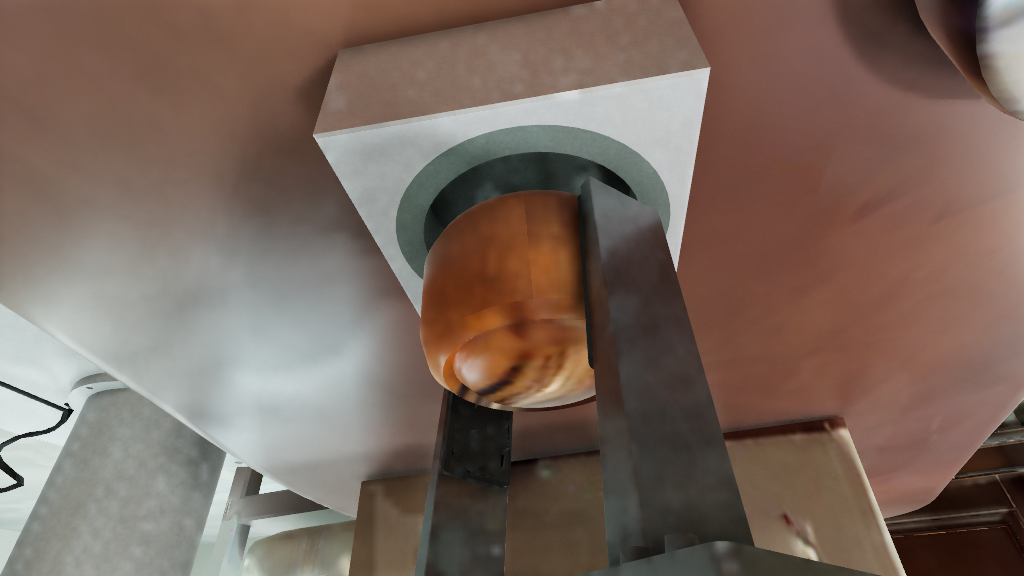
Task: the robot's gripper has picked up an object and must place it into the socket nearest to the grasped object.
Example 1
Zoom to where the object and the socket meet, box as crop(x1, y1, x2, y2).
crop(320, 70, 700, 450)
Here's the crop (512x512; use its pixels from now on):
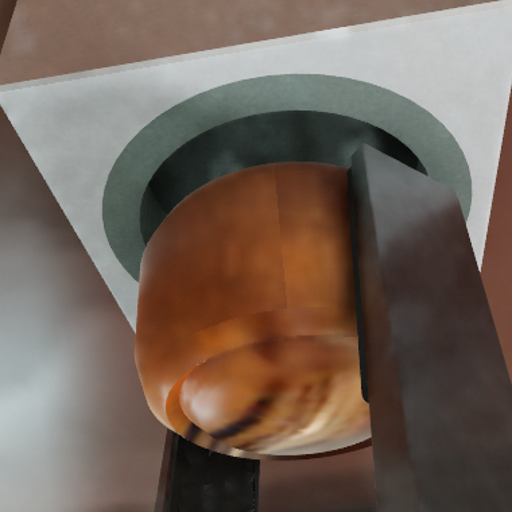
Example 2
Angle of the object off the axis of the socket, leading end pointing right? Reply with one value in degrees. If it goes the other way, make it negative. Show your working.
Leading end at (286, 260)
30 mm back along its center line: (296, 370)
If it were straight, that would be at (294, 370)
The difference has a component of 1.9 px right
At about 4.74 px/mm, that's 1.9 / 4.74 = 0.4 mm
Its tail end leans asin(0.4 / 30) = 1° that way, so its leading end points left
=> -1
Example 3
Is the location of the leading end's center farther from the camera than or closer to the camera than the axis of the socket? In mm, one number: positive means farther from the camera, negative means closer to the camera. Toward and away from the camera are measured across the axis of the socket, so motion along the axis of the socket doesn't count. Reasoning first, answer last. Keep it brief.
Leading end at (286, 260), socket at (286, 227)
Gap along the axis ≈ 5.6 mm
Pushed straight in, it lands at (284, 242)
Its miss has a component of 14.4 px farther from the camera
Scale that way ≈ 2.74 px/mm
Offset = 14.4 / 2.74 = 5.3 mm
=> 5.3
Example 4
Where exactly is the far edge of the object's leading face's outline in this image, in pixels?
(292, 332)
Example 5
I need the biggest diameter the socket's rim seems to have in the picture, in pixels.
295
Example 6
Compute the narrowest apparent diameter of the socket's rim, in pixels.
197
